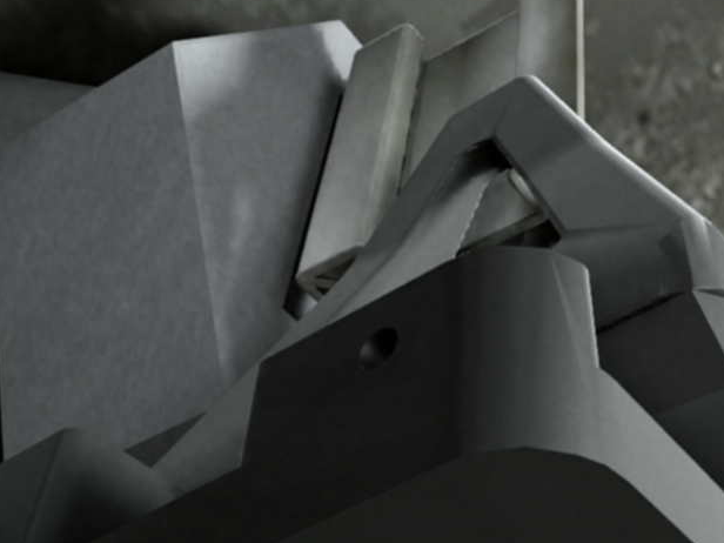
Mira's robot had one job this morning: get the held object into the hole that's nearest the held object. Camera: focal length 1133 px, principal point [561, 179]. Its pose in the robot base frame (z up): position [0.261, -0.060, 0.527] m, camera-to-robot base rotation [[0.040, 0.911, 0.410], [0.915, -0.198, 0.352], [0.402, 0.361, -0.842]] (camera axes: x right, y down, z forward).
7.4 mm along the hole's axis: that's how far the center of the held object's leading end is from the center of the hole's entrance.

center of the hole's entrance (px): [401, 279]
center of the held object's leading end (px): [414, 244]
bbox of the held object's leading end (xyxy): [290, 53, 501, 453]
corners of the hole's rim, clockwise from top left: [340, 92], [485, 258], [469, 485], [282, 308]
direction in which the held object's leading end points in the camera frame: [-0.84, 0.41, 0.35]
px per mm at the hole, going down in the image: 5.6
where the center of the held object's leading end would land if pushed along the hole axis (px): [380, 261]
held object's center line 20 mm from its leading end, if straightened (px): [511, 197]
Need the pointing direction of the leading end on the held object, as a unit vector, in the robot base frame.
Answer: [0.48, -0.73, -0.49]
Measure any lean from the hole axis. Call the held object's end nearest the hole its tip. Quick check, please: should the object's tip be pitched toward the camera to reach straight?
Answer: Yes
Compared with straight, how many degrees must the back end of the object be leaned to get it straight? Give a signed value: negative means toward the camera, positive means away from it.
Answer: +2°
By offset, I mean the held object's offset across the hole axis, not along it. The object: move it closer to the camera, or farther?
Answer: Farther
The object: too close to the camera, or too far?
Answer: Too close
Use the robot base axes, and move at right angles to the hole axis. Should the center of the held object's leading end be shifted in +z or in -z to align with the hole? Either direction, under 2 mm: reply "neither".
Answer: neither
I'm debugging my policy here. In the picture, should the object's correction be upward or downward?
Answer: Downward
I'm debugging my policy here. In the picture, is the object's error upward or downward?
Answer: Upward
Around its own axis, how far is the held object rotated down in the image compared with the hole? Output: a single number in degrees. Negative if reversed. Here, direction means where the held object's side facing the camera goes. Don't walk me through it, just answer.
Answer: 2
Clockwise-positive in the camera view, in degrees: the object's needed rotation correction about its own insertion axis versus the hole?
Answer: 2°
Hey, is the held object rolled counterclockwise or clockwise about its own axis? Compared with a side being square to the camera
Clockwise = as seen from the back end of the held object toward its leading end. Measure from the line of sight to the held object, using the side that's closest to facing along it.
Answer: counterclockwise
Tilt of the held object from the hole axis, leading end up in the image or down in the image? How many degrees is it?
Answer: 0°
